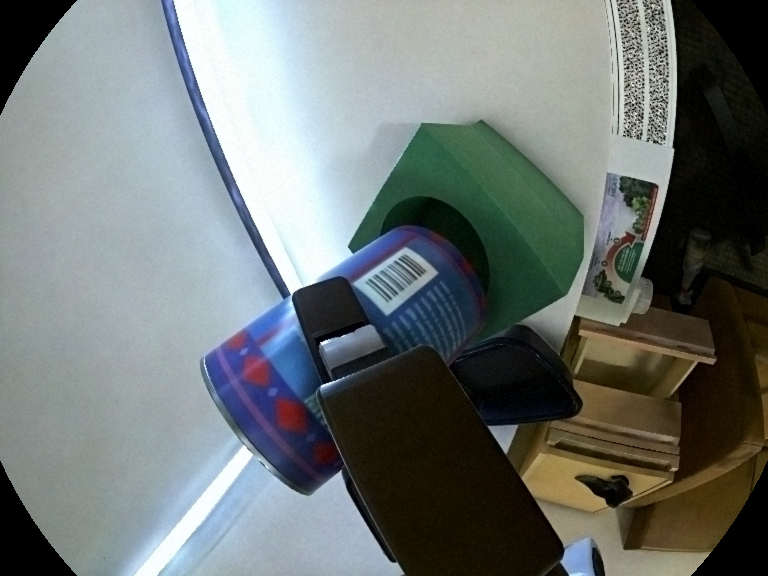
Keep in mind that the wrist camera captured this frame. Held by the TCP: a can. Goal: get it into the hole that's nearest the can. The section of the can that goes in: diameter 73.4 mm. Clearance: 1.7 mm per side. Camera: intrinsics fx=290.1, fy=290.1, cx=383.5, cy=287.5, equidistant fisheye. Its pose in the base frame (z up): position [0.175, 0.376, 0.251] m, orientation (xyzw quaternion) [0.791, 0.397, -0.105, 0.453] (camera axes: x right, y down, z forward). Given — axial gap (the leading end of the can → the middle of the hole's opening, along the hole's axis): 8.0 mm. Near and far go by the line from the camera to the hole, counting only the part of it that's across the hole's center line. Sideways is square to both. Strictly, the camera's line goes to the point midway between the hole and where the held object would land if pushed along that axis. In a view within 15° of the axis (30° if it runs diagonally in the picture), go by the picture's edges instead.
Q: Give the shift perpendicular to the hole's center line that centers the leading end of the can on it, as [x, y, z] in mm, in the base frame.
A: [-10.6, -1.0, -3.2]
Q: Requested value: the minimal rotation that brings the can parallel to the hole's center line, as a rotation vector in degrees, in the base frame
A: [-8, -7, -3]
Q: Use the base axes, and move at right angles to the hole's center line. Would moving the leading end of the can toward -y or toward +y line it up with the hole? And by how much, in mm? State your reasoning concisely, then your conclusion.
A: Move toward the bottom of the picture ≈ -11.2 mm, along [0.95, 0.08, 0.29]
Move further from the camera ≈ 0.1 mm, along [0.07, -1.00, 0.02]
y: -11.2 × 0.08 + 0.1 × -1.0 = -1.0 mm
=> 1.0 mm -y
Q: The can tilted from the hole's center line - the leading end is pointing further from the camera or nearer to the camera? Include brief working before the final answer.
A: Leading end at (430, 285)
50 mm back along its center line: (362, 342)
If it were straight, that would be at (362, 330)
The difference has a component of 8.4 px further from the camera
At about 1.04 px/mm, that's 8.4 / 1.04 = 8.1 mm
Its rear end leans asin(8.1 / 50) = 9° that way, so its leading end points nearer to the camera
=> Nearer
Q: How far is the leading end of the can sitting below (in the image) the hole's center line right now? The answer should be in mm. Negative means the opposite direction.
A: +11.2
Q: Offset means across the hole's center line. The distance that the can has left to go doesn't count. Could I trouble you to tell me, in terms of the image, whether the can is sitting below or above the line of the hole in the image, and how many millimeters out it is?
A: Below, 11.2 mm
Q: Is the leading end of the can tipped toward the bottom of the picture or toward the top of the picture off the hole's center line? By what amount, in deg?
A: 6° up
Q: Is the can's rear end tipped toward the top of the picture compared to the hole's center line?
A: No
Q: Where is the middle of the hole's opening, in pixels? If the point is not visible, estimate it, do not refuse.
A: (428, 263)
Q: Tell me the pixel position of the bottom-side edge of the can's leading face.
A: (467, 337)
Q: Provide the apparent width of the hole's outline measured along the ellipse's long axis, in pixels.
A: 135
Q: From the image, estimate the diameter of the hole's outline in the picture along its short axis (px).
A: 99
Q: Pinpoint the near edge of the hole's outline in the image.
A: (476, 231)
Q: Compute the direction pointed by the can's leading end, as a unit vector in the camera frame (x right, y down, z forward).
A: [0.71, -0.53, 0.46]
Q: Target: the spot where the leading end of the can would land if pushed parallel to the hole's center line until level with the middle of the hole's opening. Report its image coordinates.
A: (438, 280)
